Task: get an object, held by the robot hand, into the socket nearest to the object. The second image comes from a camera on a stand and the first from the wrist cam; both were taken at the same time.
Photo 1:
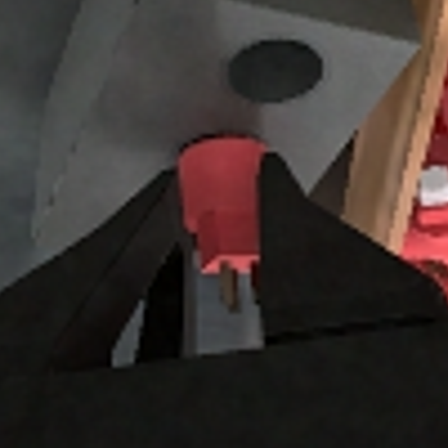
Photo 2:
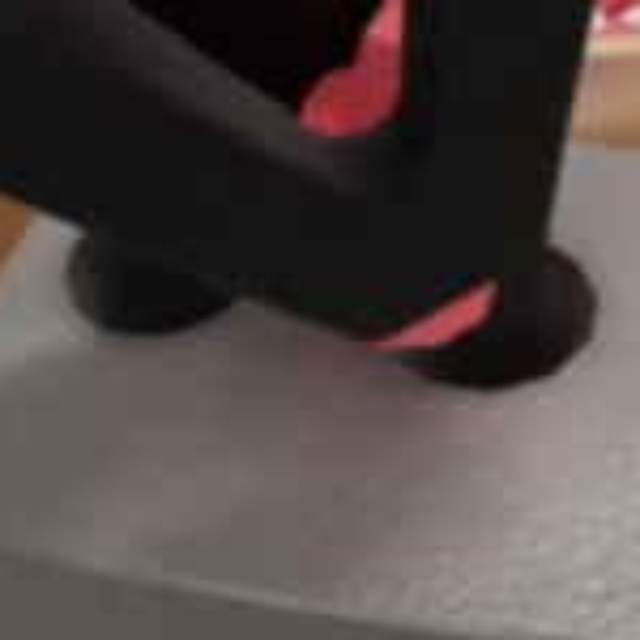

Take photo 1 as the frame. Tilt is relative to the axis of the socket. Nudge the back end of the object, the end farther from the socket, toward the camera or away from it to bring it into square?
Toward the camera

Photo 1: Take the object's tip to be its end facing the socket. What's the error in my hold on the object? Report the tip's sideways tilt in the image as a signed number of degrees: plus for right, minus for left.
-2.2°

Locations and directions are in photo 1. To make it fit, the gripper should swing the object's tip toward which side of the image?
Right

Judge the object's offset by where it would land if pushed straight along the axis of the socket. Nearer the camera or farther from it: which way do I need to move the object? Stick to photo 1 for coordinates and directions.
Farther from it.

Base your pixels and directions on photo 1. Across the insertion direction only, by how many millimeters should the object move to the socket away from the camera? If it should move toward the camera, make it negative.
+8 mm
